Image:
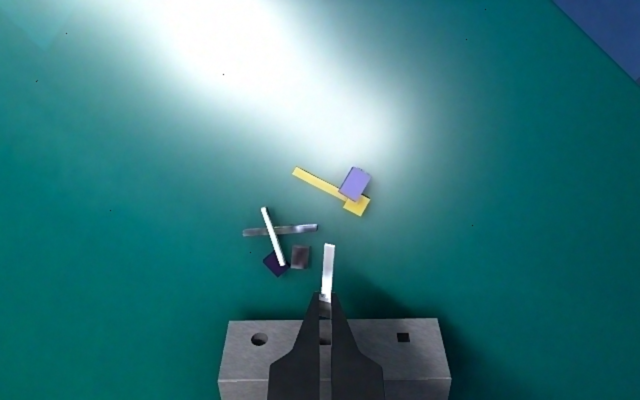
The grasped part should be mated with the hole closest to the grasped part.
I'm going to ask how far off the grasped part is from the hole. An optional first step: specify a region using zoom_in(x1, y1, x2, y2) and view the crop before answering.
zoom_in(250, 230, 380, 360)
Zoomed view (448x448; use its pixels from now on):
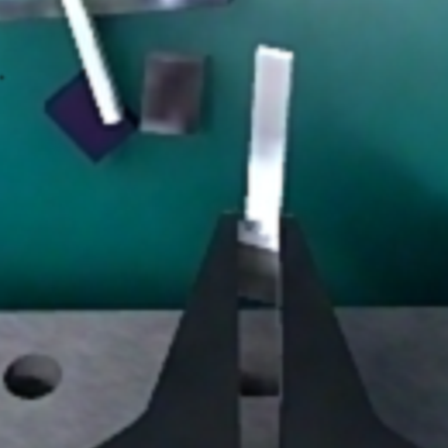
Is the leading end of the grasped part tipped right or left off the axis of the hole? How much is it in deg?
left, 4 deg
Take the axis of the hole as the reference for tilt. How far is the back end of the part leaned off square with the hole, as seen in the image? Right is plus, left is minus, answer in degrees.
4°
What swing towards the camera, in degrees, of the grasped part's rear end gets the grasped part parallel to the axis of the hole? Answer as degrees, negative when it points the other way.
0
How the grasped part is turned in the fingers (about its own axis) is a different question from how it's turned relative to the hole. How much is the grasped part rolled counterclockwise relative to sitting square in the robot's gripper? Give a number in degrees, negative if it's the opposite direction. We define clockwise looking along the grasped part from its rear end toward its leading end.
-16
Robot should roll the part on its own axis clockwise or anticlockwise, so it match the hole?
anticlockwise
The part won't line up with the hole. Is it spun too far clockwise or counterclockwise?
It's spun 16° too far clockwise.
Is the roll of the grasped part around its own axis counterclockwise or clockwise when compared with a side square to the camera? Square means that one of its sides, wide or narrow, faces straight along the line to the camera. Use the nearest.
clockwise
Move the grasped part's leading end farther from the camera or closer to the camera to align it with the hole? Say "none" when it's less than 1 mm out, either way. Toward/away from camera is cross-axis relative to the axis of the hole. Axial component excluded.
none
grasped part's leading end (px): (256, 289)
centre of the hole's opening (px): (280, 373)
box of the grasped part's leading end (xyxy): [216, 271, 296, 308]
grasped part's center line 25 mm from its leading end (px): (270, 85)
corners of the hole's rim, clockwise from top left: (227, 351), (331, 349), (333, 395), (227, 397)
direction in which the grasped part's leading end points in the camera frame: [-0.04, 0.82, 0.58]
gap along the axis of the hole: 12.0 mm
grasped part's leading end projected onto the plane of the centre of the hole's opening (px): (259, 376)
